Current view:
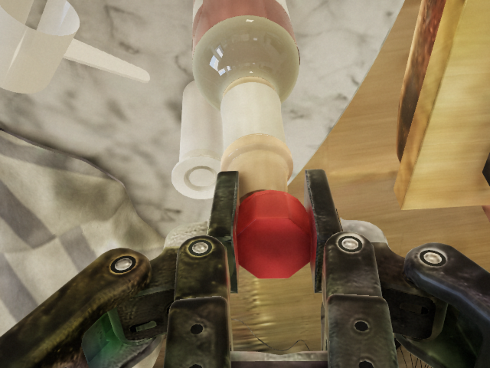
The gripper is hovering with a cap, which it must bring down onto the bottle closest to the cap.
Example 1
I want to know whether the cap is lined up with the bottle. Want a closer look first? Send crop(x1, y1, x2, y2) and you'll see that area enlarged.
crop(210, 160, 350, 300)
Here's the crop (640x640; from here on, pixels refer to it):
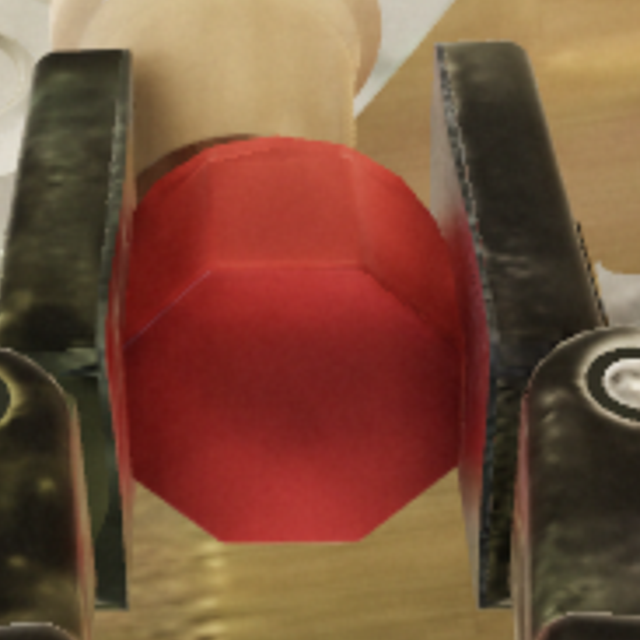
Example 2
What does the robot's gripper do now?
Swing the cap's tail end 3 degrees right and 15 degrees farther from the camera, pivoting on its leading end. Move the cap 3 mm left. Then slide it straight on.
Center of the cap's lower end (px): [280, 279]
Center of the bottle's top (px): [236, 218]
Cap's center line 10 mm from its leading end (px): [285, 365]
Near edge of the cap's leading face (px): [265, 134]
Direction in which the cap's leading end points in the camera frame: [0.01, -0.51, 0.86]
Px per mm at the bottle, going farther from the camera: 9.1
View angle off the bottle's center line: 49 degrees
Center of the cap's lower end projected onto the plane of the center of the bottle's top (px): [271, 212]
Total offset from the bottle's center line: 3 mm
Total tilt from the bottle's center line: 15 degrees
